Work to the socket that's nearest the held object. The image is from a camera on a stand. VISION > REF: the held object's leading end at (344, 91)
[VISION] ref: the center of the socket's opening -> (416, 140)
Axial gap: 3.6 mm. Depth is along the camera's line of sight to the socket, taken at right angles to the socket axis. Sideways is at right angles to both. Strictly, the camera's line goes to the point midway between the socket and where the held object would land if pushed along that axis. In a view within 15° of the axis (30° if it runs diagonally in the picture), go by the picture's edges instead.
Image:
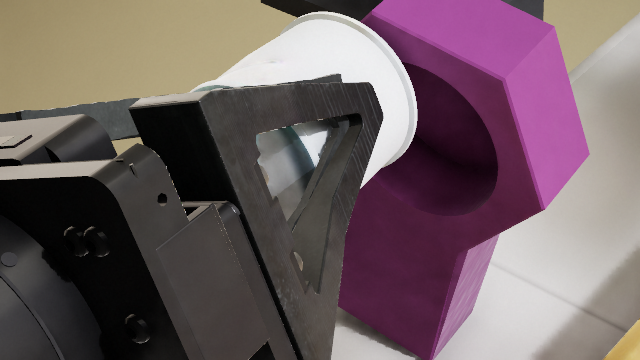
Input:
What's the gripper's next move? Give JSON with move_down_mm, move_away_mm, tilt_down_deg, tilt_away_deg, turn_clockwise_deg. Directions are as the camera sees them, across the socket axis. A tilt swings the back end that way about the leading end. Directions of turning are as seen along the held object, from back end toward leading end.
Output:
{"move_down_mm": 24.4, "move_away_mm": -3.6, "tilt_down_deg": 3, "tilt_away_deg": 6, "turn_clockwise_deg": 0}
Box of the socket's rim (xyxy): [341, 60, 497, 215]
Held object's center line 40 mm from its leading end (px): (259, 158)
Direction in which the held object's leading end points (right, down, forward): [0.57, -0.49, 0.66]
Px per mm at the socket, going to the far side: 2.3
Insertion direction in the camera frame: [0.58, -0.56, 0.59]
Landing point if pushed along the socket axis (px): (351, 84)
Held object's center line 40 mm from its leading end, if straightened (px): (257, 170)
